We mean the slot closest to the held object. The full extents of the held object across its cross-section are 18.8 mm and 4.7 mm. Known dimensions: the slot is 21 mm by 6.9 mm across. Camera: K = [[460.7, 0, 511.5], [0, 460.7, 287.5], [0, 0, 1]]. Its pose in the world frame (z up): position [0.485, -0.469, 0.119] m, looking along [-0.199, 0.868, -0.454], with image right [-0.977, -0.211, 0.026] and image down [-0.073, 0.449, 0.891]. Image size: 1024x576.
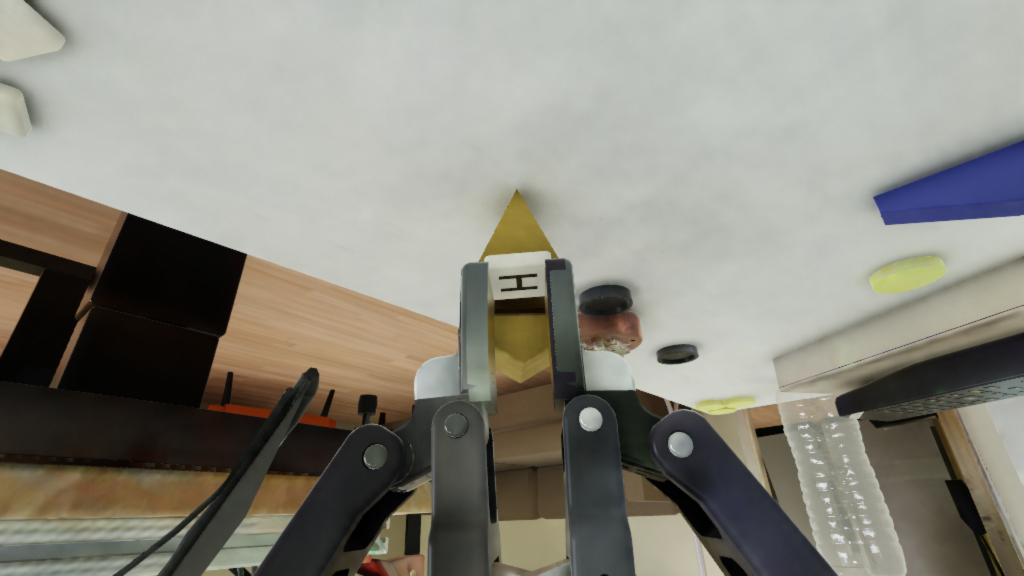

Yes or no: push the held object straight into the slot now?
No. Tilt the held object's rear end 5.1° right and 2.6° toward the camera, pivoting on its leading end. Move the held object 3.6 mm away from the camera. Then guide it straight in.
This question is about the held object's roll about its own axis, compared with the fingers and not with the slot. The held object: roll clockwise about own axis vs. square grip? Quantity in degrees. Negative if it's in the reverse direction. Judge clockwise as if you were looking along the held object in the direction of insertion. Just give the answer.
-1.5
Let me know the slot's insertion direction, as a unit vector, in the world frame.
[-0.19, 0.98, 0.00]
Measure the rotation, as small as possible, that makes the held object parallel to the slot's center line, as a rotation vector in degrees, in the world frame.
[-3, -1, -5]
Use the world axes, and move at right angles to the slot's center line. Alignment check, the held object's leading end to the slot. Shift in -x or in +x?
-x
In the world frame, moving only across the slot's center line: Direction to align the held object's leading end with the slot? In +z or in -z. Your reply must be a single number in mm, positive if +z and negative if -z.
-3.5
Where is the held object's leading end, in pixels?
x=520, y=292
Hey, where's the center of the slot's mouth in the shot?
x=521, y=304
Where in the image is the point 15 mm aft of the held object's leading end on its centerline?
x=518, y=266
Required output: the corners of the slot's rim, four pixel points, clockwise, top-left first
x=490, y=295, x=550, y=294, x=552, y=313, x=491, y=313
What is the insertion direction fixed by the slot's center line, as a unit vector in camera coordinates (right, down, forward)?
[-0.02, 0.45, 0.89]
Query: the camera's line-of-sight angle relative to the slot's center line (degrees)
25.1°
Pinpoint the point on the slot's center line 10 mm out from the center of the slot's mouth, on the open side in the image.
x=522, y=291
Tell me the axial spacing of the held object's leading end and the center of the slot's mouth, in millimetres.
16.1 mm
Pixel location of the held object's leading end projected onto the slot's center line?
x=523, y=282
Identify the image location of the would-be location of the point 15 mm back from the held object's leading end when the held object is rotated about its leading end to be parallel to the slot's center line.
x=522, y=269
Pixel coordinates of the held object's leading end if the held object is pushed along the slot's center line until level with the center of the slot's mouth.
x=518, y=313
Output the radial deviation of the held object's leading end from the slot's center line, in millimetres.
3.6 mm
